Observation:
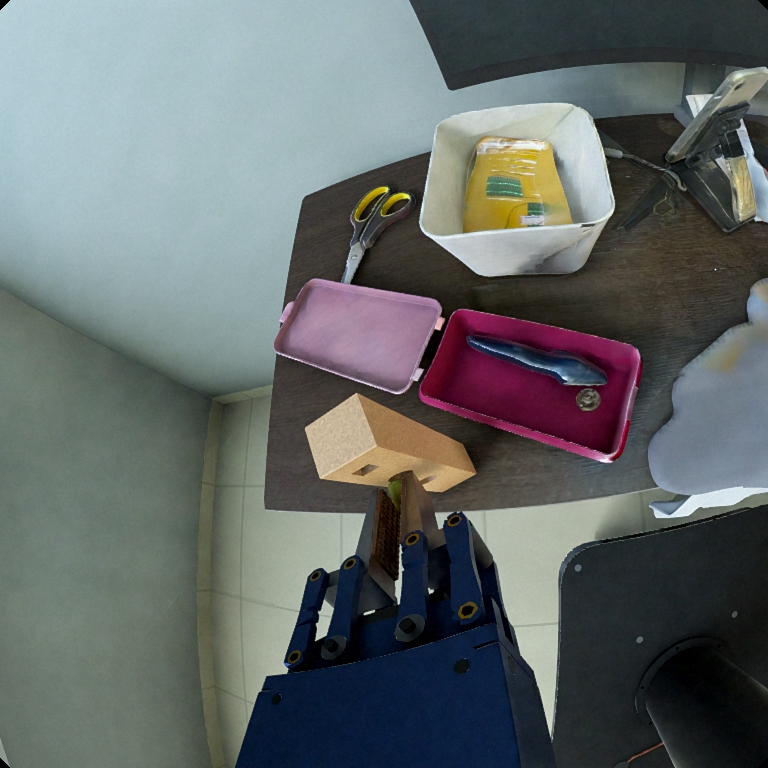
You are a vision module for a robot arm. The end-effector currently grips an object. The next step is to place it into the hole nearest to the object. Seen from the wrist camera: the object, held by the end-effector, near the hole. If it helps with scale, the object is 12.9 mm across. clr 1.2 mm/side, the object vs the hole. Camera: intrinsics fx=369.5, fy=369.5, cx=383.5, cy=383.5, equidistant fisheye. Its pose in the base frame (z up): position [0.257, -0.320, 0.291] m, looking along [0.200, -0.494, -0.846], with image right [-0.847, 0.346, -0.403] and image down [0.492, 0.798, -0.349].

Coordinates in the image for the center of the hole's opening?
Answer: [400, 476]
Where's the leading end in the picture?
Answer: [397, 482]
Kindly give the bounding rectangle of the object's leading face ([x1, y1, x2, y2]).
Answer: [387, 477, 408, 486]
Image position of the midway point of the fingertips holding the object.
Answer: [401, 498]
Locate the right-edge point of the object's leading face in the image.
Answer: [408, 477]
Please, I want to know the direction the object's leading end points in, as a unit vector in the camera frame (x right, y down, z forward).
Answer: [-0.34, -0.80, 0.50]
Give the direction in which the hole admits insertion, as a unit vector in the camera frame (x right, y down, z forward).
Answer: [-0.35, -0.80, 0.49]
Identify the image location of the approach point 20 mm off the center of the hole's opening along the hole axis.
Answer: [414, 508]
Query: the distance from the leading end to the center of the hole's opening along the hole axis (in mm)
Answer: 1.3 mm
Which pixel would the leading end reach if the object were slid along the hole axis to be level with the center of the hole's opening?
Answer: [396, 479]
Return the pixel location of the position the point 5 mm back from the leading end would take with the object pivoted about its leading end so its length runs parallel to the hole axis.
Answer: [400, 489]
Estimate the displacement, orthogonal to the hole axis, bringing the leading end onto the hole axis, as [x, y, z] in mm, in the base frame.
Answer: [-3.9, 0.0, 3.0]
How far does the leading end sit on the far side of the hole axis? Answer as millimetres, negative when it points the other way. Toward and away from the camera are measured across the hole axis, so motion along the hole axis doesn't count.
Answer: 4.0
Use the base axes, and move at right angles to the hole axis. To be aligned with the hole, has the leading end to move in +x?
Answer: no
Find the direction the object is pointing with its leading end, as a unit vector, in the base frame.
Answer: [-0.01, -1.00, -0.01]
